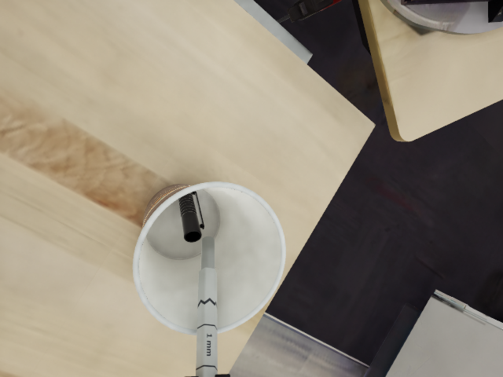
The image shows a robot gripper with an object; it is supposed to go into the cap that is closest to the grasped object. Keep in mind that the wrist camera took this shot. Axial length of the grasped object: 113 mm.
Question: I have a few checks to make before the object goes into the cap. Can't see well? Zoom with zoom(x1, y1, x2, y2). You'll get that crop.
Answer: zoom(160, 210, 260, 310)
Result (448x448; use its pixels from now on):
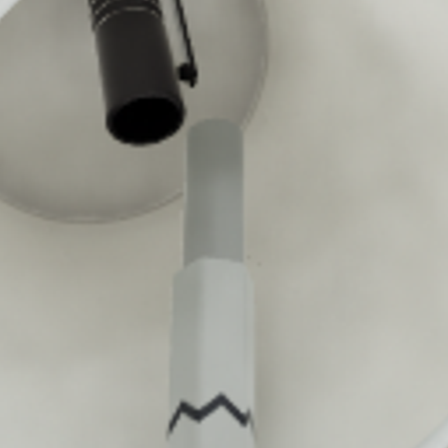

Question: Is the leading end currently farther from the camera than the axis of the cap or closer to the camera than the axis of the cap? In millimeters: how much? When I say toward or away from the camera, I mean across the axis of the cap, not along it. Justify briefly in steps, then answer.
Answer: Leading end at (214, 138), cap at (146, 119)
Gap along the axis ≈ 6.2 mm
Pushed straight in, it lands at (208, 108)
Its miss has a component of 2.5 px farther from the camera
Scale that way ≈ 4.3 px/mm
Offset = 2.5 / 4.3 = 0.6 mm
=> farther, 0.6 mm

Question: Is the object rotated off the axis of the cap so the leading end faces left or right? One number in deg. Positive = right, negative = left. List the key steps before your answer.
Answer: Leading end at (214, 138)
50 mm back along its center line: (211, 427)
If it were straight, that would be at (280, 421)
The difference has a component of 68.9 px left
At about 7.8 px/mm, that's 68.9 / 7.8 = 8.8 mm
Its back end leans asin(8.8 / 50) = 10° that way, so its leading end points right
=> 10

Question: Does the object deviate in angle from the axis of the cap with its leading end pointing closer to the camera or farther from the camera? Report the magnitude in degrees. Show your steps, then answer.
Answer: If it were straight, the object would be seen about 49° from end-on
It's seen about 48° from end-on
Its back end leans 49 - 48 = 1° closer to the camera, so its leading end points farther from the camera
=> farther, 1°

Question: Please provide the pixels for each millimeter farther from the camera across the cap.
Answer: 4.3

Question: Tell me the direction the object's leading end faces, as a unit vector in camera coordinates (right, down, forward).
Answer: [-0.08, -0.65, 0.76]
